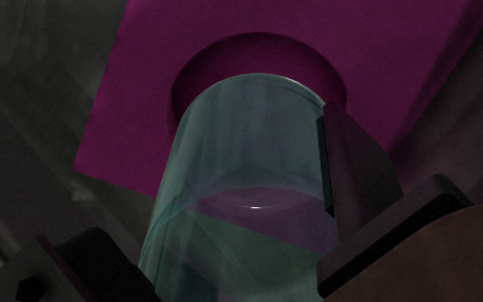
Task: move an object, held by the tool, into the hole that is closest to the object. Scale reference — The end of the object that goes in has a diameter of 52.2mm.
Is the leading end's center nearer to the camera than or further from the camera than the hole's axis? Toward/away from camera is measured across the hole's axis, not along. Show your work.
Leading end at (258, 145), hole at (259, 120)
Gap along the axis ≈ 6.6 mm
Pushed straight in, it lands at (258, 136)
Its miss has a component of 15.7 px further from the camera
Scale that way ≈ 2.83 px/mm
Offset = 15.7 / 2.83 = 5.5 mm
Answer: Further
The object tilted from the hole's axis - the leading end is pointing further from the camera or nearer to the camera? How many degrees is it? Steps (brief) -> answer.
If it were straight, the object would be seen about 28° from end-on
It's seen about 28° from end-on
Its back end leans 28 - 28 = 0°
Answer: 0°
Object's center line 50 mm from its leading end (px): (259, 236)
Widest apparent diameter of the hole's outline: 184 px
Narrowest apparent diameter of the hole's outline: 166 px
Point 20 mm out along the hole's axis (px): (258, 150)
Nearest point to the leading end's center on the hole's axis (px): (259, 129)
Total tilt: 1°
